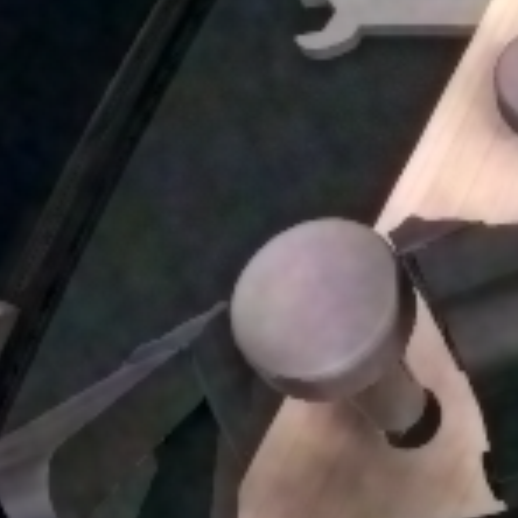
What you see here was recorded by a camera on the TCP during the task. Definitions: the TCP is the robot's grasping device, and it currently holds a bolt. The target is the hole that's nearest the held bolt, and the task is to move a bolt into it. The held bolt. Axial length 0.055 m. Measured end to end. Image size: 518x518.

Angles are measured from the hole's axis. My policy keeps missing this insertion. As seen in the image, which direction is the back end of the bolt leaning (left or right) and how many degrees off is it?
Left, 6 degrees

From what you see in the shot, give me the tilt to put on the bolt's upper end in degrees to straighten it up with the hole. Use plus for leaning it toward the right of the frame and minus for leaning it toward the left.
6°

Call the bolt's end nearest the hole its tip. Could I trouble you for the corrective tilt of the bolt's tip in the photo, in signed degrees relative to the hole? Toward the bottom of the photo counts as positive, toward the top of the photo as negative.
-8°

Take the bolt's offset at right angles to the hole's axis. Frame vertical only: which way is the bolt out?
Toward the top

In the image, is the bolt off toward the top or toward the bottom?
Top
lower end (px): (396, 403)
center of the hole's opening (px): (408, 416)
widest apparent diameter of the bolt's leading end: 62 px
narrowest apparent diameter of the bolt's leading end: 55 px
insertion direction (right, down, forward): [0.26, 0.34, 0.91]
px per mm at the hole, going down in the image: 4.1
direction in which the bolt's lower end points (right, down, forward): [0.35, 0.46, 0.82]
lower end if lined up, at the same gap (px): (406, 413)
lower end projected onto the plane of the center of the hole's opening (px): (398, 406)
